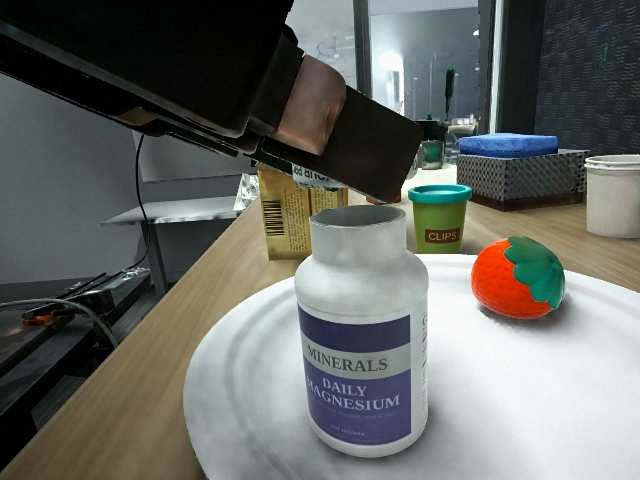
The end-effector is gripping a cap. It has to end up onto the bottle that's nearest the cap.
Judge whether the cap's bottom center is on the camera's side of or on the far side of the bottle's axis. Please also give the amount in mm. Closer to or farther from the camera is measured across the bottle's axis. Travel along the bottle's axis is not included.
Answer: Camera's side, 0.1 mm

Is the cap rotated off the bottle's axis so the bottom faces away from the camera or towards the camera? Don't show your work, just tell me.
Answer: Towards

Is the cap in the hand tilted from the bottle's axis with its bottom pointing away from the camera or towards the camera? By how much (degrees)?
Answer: Towards, 5 degrees
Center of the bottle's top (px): (356, 214)
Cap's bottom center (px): (355, 182)
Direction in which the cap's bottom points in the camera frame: [0.09, 0.98, 0.20]
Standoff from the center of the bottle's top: 10.6 mm
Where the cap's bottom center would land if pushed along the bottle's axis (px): (356, 214)
